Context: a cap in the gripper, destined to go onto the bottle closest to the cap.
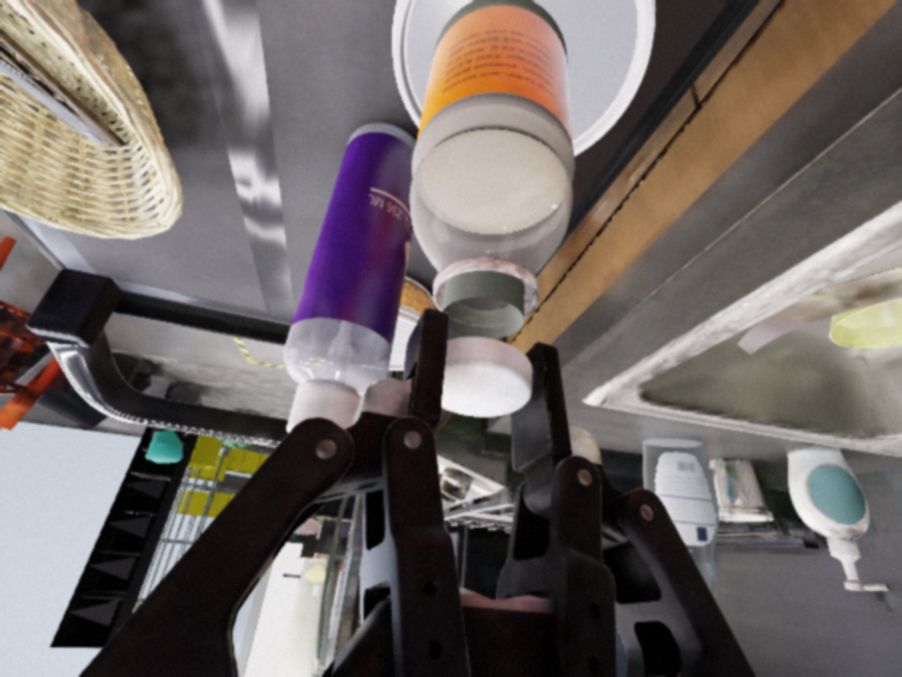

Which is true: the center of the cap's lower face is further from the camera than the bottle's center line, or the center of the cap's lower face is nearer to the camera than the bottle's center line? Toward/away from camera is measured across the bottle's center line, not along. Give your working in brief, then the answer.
Leading end at [477, 368], bottle at [485, 301]
Gap along the axis ≈ 19.5 mm
Pushed straight on, it lands at [481, 317]
Its miss has a component of 15.4 px further from the camera
Scale that way ≈ 1.57 px/mm
Offset = 15.4 / 1.57 = 9.8 mm
So: Further

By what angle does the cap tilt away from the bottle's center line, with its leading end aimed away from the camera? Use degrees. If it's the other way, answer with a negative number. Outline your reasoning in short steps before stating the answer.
If it were straight, the cap would be seen about 66° from end-on
It's seen about 58° from end-on
Its rear end leans 66 - 58 = 8° nearer to the camera, so its leading end points further from the camera
So: 8
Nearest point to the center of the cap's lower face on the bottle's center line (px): [482, 355]
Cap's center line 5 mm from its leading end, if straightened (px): [476, 382]
